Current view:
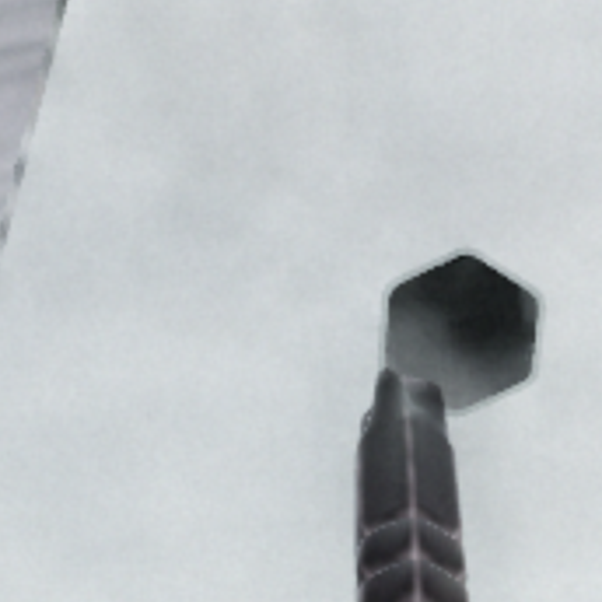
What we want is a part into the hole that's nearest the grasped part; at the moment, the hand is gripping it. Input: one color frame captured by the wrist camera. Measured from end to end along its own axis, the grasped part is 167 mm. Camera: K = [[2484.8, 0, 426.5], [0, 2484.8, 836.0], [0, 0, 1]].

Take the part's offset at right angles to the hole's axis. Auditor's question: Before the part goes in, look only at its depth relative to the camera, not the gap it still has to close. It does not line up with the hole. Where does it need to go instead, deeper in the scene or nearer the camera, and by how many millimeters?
Deeper in the scene, 6.7 mm
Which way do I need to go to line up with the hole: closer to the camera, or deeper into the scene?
Deeper into the scene.
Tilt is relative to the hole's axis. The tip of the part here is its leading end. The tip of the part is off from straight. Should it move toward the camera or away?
toward
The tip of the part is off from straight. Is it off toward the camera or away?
away
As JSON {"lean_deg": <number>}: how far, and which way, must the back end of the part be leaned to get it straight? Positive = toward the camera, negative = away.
{"lean_deg": -3}
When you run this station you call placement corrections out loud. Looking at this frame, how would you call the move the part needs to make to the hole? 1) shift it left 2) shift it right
2
